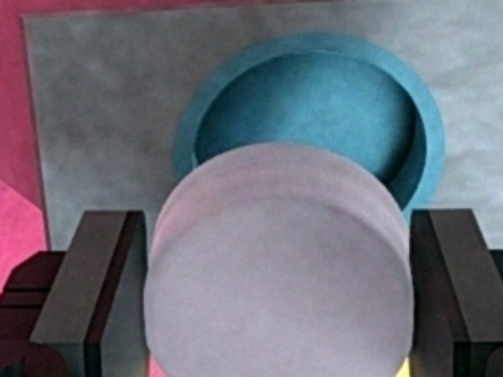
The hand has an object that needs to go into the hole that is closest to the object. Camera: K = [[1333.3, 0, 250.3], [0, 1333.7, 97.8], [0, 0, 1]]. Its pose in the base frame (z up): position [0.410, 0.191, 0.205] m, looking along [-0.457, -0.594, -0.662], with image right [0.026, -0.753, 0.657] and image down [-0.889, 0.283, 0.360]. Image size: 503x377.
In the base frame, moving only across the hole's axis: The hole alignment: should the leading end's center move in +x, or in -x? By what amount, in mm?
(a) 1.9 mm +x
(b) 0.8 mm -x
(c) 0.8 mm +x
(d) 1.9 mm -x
b
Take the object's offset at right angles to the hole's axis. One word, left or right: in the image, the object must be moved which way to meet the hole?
right
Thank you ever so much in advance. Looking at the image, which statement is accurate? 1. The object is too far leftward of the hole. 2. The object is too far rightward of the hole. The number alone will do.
1
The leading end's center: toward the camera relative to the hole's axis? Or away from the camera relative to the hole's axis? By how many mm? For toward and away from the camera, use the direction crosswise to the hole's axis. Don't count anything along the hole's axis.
2.0 mm toward
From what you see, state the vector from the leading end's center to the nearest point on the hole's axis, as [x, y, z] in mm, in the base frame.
[-0.8, -5.2, 4.0]
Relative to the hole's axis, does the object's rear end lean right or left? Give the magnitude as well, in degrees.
6 degrees left
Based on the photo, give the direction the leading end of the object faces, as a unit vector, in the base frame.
[-0.01, -0.69, -0.72]
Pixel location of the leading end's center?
[281, 255]
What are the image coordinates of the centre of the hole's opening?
[310, 157]
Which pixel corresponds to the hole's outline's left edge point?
[194, 178]
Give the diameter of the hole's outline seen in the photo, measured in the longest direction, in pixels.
235
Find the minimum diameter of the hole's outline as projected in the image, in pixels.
203
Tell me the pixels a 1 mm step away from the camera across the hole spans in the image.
6.0
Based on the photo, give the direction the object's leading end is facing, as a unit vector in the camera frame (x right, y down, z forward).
[0.05, -0.45, 0.89]
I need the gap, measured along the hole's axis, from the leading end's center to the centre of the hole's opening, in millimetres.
26.6
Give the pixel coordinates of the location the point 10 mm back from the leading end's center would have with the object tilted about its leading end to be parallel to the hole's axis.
[288, 301]
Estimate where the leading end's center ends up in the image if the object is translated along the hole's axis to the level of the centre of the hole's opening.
[265, 152]
